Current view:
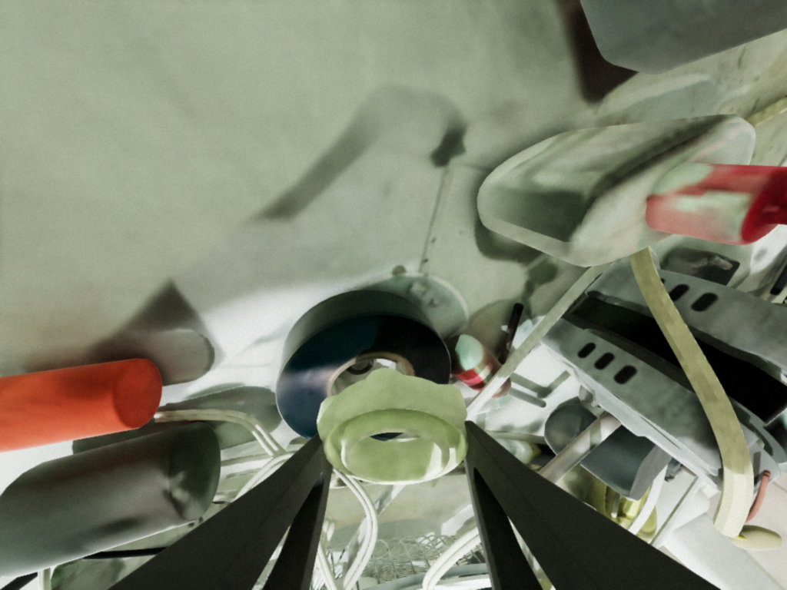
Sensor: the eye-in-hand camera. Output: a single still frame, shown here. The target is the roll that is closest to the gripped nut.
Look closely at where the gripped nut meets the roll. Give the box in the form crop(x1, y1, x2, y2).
crop(260, 170, 590, 500)
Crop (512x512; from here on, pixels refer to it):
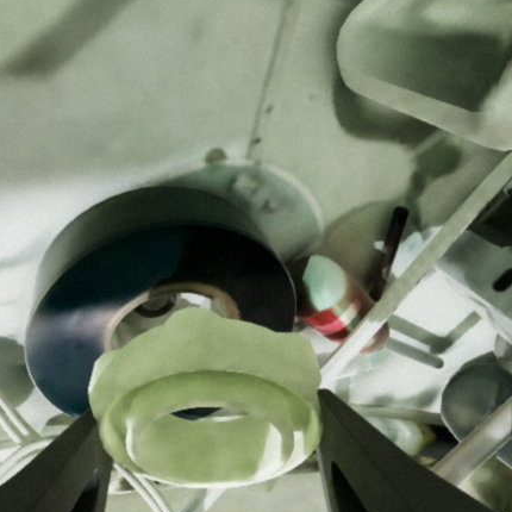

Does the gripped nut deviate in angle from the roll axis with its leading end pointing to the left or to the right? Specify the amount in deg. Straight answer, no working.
Right, 15°

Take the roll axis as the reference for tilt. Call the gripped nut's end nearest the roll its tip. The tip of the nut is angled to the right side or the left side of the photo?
It is angled to the right side.

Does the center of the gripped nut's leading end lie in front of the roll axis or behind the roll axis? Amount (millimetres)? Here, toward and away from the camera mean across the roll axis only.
In front, 3.4 mm

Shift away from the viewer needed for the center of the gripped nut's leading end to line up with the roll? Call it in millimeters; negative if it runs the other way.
3.4

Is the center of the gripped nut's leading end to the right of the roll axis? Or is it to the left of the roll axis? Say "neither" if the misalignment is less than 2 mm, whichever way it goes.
Right

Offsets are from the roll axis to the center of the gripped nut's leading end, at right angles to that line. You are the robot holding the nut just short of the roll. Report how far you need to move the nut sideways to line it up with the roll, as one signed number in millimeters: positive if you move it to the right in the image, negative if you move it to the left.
-6.6 mm

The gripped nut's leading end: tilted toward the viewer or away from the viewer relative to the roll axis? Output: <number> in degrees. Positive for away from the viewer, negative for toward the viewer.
-3
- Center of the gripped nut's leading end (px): (209,386)
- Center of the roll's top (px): (171,341)
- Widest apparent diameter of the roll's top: 281 px
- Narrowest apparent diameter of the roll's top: 199 px
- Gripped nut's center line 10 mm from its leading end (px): (210,428)
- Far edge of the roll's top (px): (194,422)
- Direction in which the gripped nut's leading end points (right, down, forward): [0.00, -0.53, 0.85]
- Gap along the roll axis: 20.3 mm
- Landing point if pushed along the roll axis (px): (191,325)
